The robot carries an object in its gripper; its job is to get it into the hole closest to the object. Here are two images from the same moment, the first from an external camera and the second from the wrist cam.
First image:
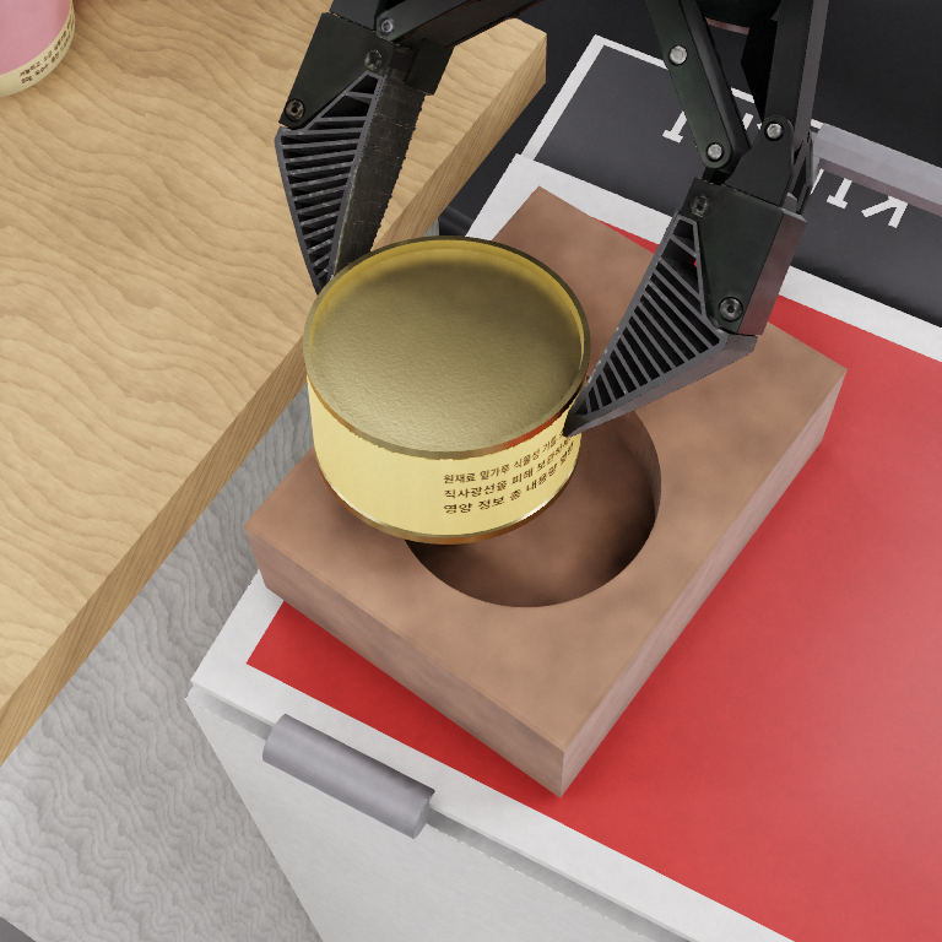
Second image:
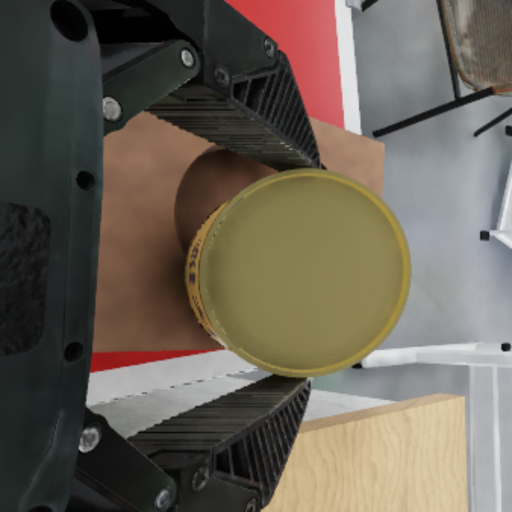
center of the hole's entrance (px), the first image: [525, 480]
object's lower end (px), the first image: [447, 434]
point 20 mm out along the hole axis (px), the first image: [525, 448]
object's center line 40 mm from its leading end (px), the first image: [446, 337]
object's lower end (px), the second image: [287, 272]
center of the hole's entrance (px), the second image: [274, 219]
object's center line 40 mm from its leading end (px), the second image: [319, 271]
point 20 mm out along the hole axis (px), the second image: [296, 211]
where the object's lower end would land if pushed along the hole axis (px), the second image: [278, 273]
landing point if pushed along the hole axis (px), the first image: [448, 447]
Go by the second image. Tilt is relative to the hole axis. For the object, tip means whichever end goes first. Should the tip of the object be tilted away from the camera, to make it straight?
No
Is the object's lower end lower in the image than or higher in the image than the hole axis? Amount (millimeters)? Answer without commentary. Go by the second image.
lower, 23.5 mm
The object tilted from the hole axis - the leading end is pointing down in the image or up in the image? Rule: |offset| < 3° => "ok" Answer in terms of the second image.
ok
